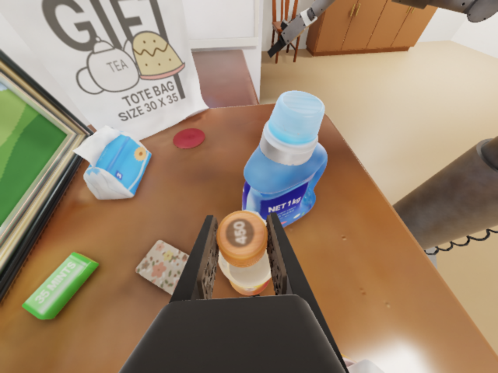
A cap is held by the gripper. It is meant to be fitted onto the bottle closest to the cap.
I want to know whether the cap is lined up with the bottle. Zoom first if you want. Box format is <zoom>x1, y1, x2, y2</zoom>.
<zoom>180, 180, 310, 310</zoom>
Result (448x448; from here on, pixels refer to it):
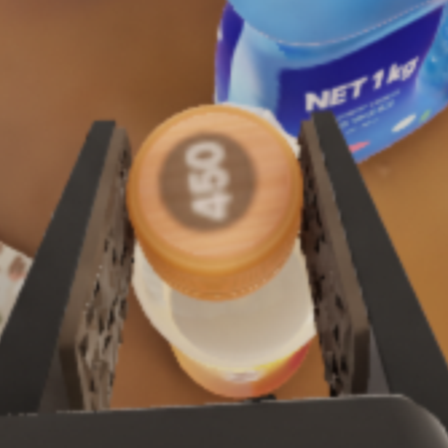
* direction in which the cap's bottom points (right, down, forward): [0.01, 0.59, 0.80]
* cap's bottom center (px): [218, 215]
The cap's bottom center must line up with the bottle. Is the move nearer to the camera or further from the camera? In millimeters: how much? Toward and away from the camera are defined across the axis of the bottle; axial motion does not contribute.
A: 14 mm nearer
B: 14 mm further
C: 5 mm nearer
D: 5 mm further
B
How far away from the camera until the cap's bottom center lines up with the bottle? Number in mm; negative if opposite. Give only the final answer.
14
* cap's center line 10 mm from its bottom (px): [216, 197]
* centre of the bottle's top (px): [235, 155]
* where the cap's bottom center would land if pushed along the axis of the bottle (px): [219, 221]
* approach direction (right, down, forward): [0.01, 0.58, 0.81]
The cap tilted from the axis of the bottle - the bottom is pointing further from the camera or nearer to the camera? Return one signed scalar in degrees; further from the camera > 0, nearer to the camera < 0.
-1
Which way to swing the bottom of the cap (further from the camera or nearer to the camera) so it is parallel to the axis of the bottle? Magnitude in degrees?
1 degree further
